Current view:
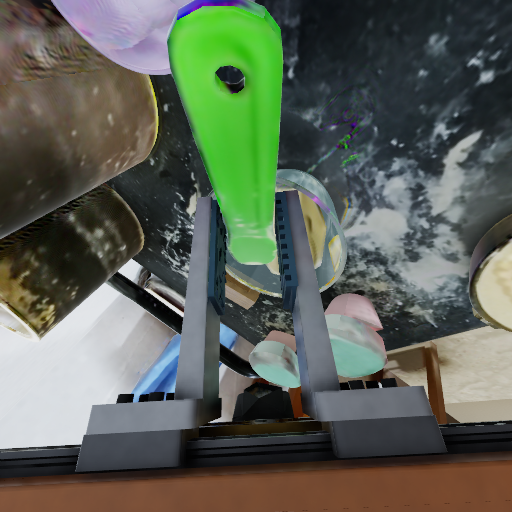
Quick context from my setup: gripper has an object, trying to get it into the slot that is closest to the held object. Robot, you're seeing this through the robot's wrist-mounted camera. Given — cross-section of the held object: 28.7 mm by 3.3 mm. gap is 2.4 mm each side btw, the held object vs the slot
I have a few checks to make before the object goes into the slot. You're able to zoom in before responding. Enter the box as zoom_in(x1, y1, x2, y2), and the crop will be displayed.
zoom_in(180, 170, 330, 320)
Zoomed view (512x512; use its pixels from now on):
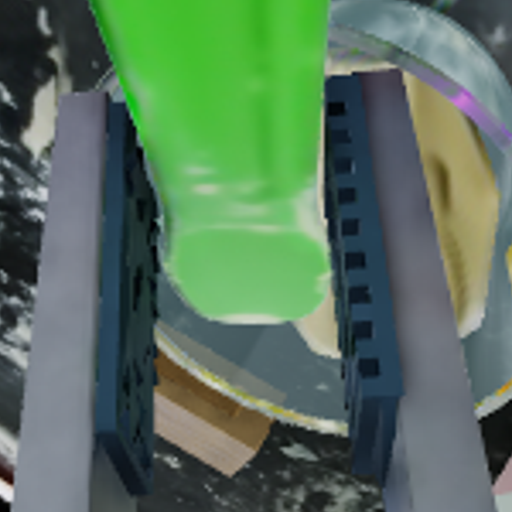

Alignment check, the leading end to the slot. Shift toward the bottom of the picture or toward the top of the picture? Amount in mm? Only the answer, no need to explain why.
1.3 mm down

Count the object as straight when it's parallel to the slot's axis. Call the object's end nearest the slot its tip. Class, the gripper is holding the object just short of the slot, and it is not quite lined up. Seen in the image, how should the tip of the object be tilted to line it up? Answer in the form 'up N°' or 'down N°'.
down 2°

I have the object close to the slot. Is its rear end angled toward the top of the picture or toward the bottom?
Bottom

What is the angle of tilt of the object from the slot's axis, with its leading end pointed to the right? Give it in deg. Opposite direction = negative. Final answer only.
+10

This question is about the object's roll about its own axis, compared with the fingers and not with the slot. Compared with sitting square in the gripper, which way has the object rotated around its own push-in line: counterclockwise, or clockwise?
It has rotated clockwise, by 3 degrees.

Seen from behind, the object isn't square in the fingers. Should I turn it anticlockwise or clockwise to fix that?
anticlockwise

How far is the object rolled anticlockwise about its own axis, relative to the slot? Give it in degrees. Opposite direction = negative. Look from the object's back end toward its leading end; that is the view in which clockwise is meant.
+30

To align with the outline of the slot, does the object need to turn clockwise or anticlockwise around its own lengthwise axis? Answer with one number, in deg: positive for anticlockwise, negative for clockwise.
-30

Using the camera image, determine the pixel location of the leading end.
(255, 317)

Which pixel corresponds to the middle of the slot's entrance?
(188, 373)

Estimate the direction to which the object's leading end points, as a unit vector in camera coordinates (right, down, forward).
[0.03, 0.27, 0.96]

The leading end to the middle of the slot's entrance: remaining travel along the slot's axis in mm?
Hard to tell from nearly end-on: probably 45 to 69 mm. A side view would settle it.

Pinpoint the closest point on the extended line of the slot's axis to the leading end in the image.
(203, 321)

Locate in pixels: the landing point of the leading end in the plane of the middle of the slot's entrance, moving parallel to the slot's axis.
(229, 369)
